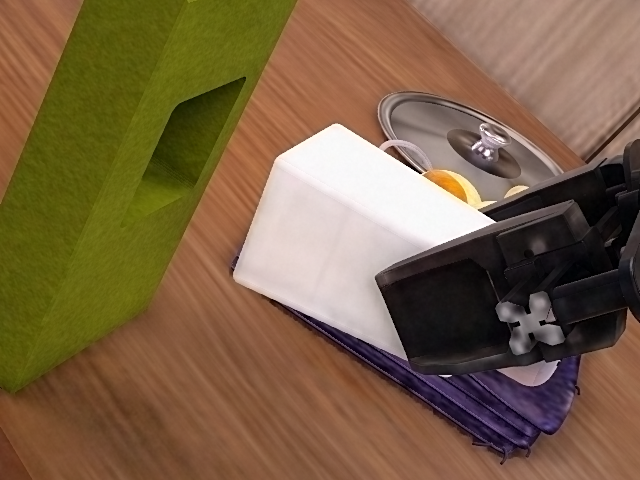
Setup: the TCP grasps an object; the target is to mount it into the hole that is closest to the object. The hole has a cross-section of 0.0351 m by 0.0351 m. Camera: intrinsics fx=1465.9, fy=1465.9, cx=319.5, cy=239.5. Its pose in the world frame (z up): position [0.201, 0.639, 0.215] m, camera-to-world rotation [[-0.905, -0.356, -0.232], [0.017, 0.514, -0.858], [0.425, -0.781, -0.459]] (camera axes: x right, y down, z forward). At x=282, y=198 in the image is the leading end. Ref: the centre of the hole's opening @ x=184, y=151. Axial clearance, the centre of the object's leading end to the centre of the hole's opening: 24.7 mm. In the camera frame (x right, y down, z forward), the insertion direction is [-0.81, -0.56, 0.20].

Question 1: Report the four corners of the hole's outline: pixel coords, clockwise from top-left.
x=175, y=104, x=248, y=74, x=192, y=191, x=117, y=230
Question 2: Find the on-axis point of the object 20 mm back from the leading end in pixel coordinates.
x=356, y=238
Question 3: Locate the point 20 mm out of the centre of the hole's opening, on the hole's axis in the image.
x=252, y=198
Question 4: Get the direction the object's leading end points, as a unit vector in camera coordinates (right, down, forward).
[-0.85, -0.46, 0.24]
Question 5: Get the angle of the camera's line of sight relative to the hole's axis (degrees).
72.0 degrees
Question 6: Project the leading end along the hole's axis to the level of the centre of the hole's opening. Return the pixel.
x=199, y=141
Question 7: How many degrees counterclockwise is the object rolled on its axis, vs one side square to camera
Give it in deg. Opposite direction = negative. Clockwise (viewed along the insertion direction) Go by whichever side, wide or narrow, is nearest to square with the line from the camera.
26.3
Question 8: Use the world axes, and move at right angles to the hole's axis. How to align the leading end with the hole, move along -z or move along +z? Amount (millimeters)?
-z, 1 mm
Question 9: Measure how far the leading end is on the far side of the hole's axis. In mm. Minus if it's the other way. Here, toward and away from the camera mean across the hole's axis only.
5
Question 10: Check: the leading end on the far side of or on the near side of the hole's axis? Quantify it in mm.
Far side, 5 mm
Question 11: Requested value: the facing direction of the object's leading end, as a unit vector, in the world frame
[0.88, -0.46, -0.11]
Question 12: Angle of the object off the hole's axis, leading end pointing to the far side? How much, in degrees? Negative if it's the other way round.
2.2
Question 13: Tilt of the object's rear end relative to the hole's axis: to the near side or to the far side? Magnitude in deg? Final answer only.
Near side, 2.2 degrees
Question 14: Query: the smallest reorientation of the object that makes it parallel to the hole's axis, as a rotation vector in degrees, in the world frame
[-3, -6, -1]
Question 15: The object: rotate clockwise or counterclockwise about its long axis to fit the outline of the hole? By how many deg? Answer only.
Clockwise, 0.3 degrees
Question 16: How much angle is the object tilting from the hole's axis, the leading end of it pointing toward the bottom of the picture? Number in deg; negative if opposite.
5.9
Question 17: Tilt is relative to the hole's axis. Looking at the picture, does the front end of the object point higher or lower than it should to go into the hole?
lower
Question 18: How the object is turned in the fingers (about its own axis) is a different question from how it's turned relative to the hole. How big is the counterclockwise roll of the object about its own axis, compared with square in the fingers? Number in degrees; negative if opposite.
1.9
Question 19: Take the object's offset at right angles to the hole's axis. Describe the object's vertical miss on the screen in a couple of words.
Too far up
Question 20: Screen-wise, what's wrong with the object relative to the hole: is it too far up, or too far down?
It's too far up on the screen.
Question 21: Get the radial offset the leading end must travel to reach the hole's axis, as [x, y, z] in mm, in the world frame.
[3.0, 5.6, -1.1]
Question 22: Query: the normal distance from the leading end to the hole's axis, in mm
6 mm
